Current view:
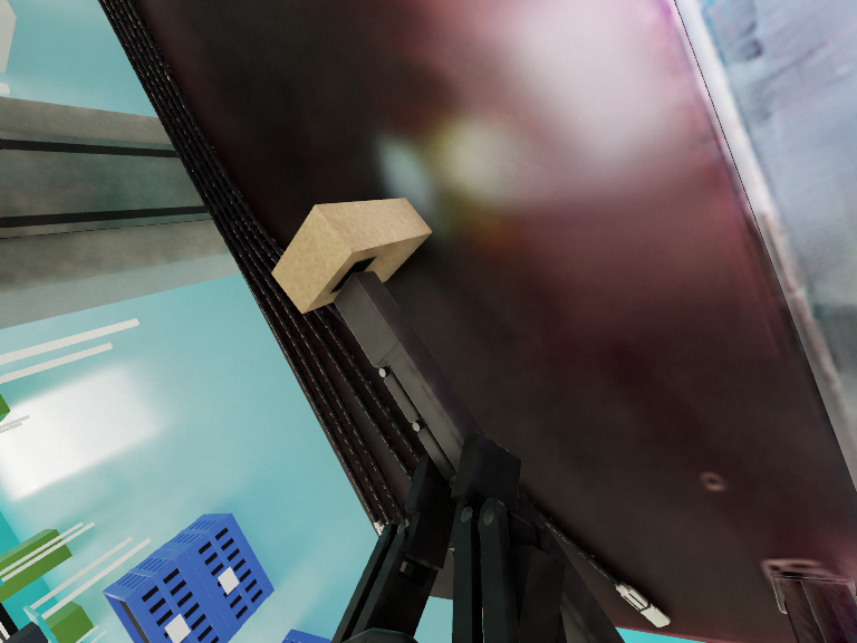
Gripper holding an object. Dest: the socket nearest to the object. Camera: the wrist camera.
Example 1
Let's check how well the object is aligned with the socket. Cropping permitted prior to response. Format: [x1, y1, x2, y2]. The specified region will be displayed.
[210, 220, 470, 480]
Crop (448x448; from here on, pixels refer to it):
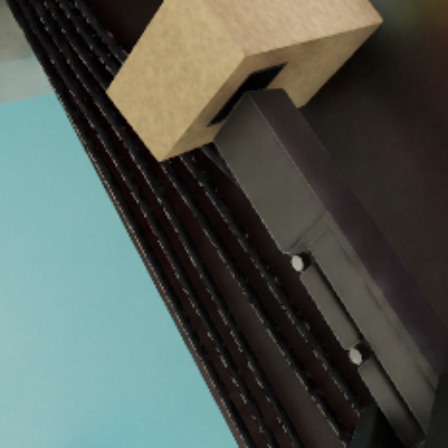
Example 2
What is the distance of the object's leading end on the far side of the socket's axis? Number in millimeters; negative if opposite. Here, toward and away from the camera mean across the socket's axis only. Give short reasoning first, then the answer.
Leading end at (246, 112), socket at (247, 94)
Gap along the axis ≈ 3.3 mm
Pushed straight in, it lands at (237, 101)
Its miss has a component of 0.3 px closer to the camera
Scale that way ≈ 1.21 px/mm
Offset = 0.3 / 1.21 = 0.2 mm
=> -0.2
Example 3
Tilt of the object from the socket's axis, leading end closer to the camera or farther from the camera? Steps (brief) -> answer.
If it were straight, the object would be seen about 75° from end-on
It's seen about 65° from end-on
Its tail end leans 75 - 65 = 10° closer to the camera, so its leading end points farther from the camera
=> farther
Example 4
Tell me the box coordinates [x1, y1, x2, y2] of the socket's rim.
[208, 64, 285, 124]
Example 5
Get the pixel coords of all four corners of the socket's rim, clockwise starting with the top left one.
(250, 74), (285, 64), (244, 112), (208, 124)
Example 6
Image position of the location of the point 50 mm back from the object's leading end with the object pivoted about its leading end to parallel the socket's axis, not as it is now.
(379, 284)
